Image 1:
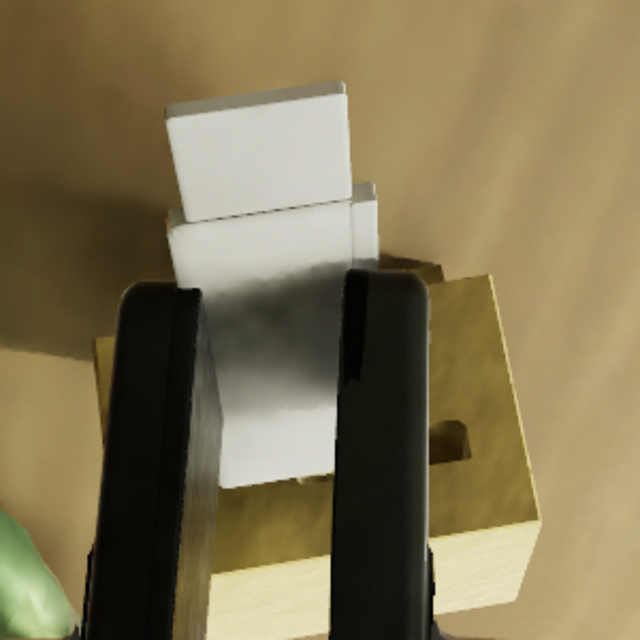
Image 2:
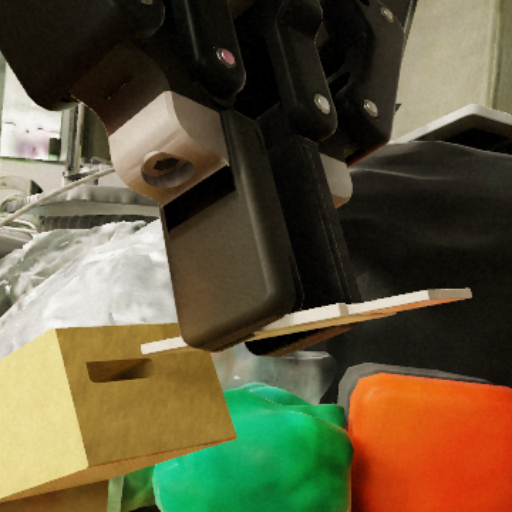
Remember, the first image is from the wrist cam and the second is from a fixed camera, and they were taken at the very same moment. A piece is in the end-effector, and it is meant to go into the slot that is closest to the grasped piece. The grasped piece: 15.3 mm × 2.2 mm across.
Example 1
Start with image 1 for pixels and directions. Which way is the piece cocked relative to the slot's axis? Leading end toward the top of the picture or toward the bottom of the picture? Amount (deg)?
down, 11 degrees

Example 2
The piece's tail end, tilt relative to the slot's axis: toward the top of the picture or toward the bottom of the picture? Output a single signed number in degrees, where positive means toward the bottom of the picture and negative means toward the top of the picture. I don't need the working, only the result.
-11

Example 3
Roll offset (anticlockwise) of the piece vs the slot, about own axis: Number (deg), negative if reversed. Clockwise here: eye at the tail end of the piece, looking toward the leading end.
0

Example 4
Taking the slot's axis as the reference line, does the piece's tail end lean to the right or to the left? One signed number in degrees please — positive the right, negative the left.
1

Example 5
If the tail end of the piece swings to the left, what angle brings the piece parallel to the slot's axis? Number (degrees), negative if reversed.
1

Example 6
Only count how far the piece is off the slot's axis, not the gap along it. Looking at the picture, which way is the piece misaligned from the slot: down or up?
Down

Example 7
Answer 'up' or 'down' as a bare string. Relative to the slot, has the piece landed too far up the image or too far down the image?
down

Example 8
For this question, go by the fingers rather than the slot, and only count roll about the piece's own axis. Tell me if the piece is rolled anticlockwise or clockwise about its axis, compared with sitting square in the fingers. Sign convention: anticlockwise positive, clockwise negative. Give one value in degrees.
11

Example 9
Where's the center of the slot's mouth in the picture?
x=381, y=452

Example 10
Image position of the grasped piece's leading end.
x=298, y=469

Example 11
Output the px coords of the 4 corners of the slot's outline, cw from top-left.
x=291, y=446, x=464, y=417, x=472, y=458, x=297, y=487

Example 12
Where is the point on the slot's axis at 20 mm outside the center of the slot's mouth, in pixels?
x=377, y=393

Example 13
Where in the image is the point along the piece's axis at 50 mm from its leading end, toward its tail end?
x=263, y=152

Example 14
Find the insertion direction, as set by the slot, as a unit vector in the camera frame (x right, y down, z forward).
[0.04, 0.35, 0.94]

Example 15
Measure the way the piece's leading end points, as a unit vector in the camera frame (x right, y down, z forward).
[0.02, 0.53, 0.85]

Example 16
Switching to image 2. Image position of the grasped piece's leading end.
x=169, y=348

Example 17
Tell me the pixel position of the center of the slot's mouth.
x=122, y=369

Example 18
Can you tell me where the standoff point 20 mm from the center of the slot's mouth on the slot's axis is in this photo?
x=193, y=335

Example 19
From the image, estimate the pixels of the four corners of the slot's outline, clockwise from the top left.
x=85, y=362, x=151, y=356, x=156, y=376, x=91, y=383

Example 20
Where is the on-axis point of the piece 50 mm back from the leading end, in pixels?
x=410, y=301

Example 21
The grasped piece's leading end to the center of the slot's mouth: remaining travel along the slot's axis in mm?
6.1 mm

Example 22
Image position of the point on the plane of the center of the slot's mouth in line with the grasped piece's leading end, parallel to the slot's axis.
x=149, y=357

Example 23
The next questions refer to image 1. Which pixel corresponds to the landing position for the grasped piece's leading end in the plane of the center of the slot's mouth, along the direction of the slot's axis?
x=302, y=485
